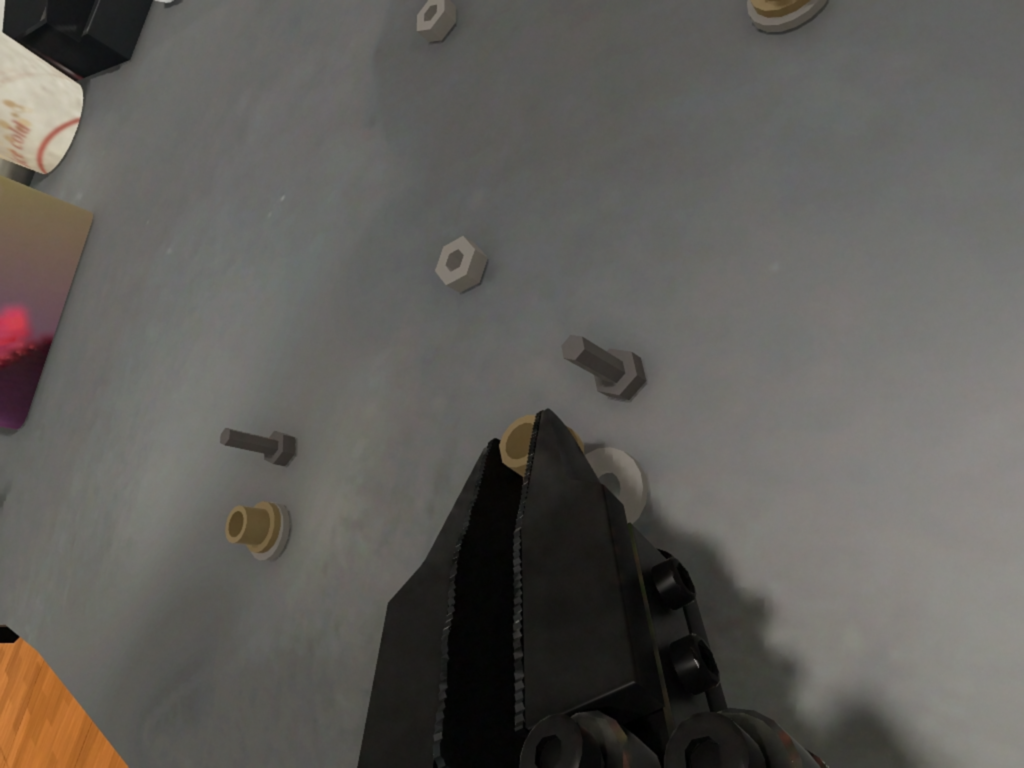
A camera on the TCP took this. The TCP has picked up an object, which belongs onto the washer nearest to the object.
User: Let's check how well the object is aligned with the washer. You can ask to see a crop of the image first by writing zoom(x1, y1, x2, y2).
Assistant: zoom(490, 390, 670, 570)
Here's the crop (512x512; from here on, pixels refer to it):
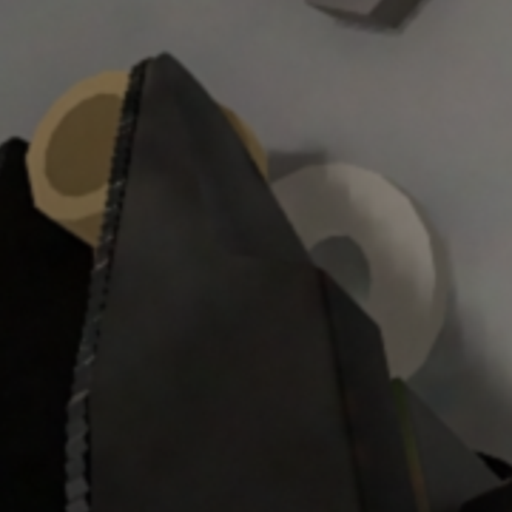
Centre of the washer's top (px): (323, 283)
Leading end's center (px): (175, 207)
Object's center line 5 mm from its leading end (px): (128, 173)
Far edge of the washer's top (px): (225, 252)
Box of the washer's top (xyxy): [221, 162, 432, 405]
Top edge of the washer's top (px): (357, 165)
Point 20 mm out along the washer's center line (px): (152, 233)
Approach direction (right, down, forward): [0.60, 0.26, 0.76]
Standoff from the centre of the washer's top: 11 mm
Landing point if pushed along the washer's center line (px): (265, 235)

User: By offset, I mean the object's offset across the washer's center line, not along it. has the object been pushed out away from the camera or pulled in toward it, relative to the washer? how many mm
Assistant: pushed out away from the camera, 5 mm

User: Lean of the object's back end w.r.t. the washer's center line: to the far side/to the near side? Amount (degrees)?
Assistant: Far side, 7.8°

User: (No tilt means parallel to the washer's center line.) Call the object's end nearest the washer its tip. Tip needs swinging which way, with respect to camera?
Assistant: Away from the camera.
